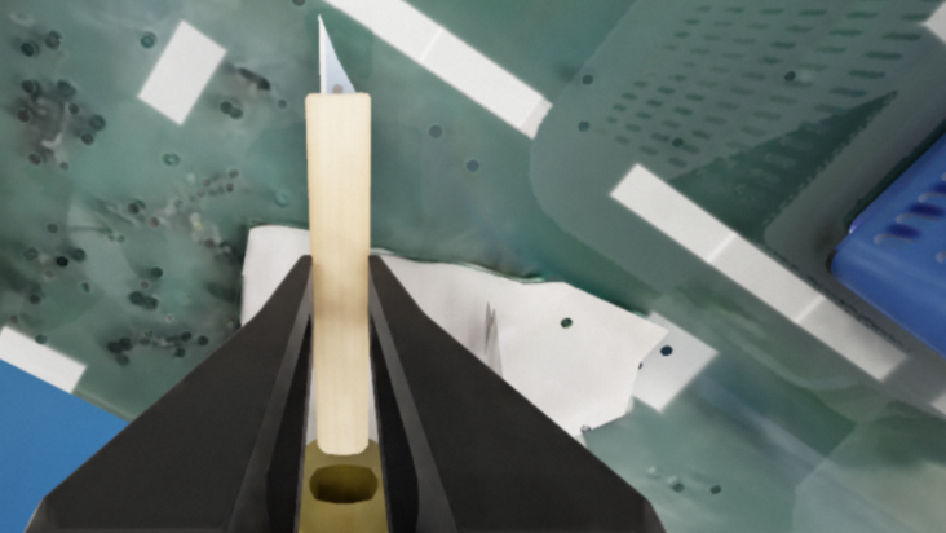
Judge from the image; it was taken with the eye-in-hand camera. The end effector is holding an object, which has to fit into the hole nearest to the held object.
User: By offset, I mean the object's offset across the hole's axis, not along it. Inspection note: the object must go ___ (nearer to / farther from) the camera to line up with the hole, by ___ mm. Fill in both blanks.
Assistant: Nearer to, 1.5 mm

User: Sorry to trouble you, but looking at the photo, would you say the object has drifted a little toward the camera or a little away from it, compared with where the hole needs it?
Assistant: away

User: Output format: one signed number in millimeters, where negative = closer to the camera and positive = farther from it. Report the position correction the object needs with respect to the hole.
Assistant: -1.5
